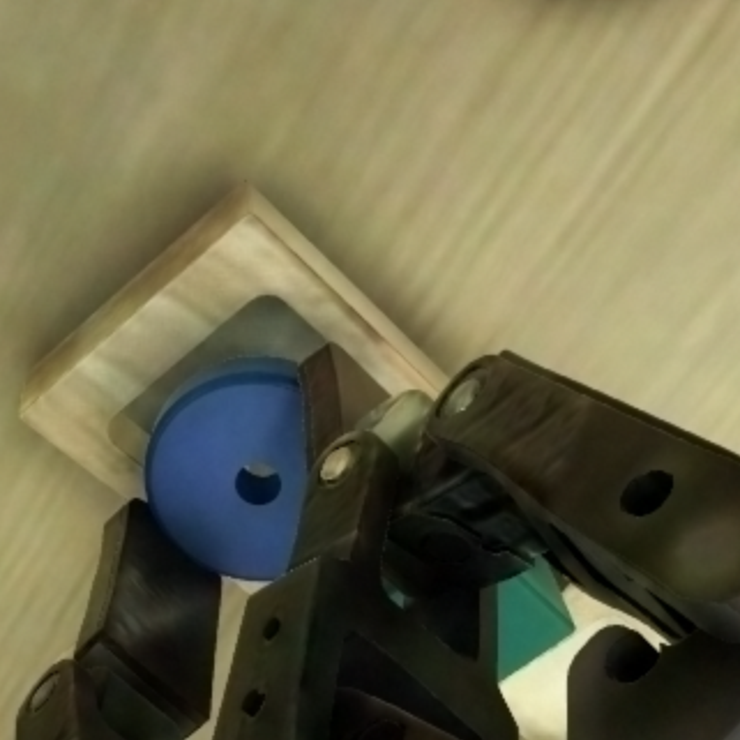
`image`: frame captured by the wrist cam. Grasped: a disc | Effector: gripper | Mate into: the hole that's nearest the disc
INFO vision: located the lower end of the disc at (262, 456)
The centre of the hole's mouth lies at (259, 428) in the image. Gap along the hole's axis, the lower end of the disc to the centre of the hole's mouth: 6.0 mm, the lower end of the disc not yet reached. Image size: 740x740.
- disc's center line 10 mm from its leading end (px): (257, 483)
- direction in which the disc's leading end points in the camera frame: [0.06, -0.34, 0.94]
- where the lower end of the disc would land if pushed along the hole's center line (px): (259, 436)
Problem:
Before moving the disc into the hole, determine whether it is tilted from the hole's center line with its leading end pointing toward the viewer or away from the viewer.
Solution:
away
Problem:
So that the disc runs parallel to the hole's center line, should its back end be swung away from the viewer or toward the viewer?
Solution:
away
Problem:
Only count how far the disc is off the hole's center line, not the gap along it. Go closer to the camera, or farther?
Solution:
Closer.
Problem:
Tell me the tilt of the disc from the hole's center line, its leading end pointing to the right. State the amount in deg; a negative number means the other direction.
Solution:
7
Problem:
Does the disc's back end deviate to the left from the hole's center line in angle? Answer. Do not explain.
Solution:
yes
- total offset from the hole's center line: 1.6 mm
